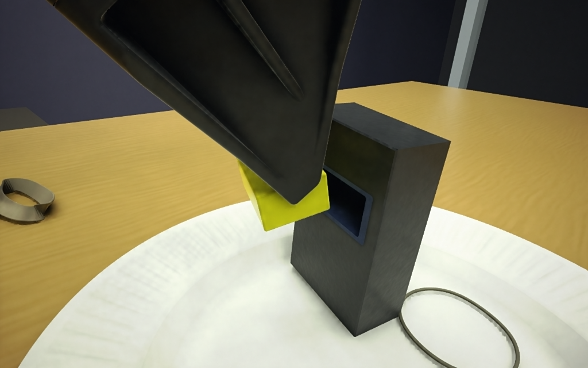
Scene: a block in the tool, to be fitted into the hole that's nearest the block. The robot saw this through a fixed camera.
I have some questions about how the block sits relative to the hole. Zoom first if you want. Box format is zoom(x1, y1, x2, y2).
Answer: zoom(220, 60, 410, 250)
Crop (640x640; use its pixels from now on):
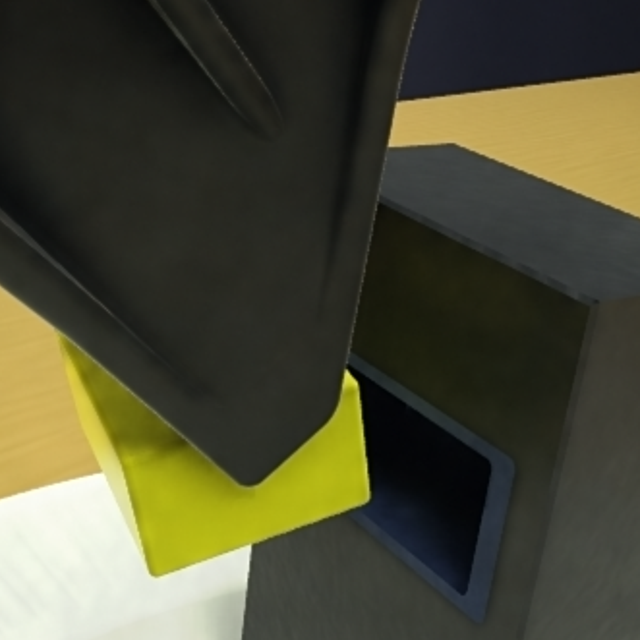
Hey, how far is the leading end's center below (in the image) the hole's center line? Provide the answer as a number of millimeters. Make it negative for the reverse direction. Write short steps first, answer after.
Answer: Leading end at (309, 372), hole at (389, 464)
Gap along the axis ≈ 8.0 mm
Pushed straight in, it lands at (367, 362)
Its miss has a component of 104.9 px up in the image
Scale that way ≈ 8.65 px/mm
Offset = 104.9 / 8.65 = 12.1 mm
Answer: -12.1
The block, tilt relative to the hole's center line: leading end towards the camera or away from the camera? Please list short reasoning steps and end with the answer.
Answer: If it were straight, the block would be seen about 57° from end-on
It's seen about 75° from end-on
Its back end leans 75 - 57 = 18° away from the camera, so its leading end points towards the camera
Answer: towards
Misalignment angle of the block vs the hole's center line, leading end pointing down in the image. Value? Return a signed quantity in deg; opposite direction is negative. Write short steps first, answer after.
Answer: Leading end at (309, 372)
20 mm back along its center line: (141, 427)
If it were straight, that would be at (150, 399)
The difference has a component of 24.2 px down in the image
At about 9.35 px/mm, that's 24.2 / 9.35 = 2.6 mm
Its back end leans asin(2.6 / 20) = 7° that way, so its leading end points up in the image
Answer: -7
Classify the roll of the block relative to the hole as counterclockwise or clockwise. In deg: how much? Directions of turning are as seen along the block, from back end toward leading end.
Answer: 3° clockwise
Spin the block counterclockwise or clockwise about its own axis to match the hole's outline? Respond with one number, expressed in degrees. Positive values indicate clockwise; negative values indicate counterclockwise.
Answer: -3
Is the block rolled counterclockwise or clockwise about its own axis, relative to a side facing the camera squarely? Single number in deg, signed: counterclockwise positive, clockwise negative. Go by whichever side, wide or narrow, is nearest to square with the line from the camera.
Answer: -36
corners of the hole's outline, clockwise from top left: (321, 345), (493, 462), (465, 598), (306, 466)
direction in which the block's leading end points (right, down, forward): [0.93, -0.31, 0.20]
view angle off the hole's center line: 55°
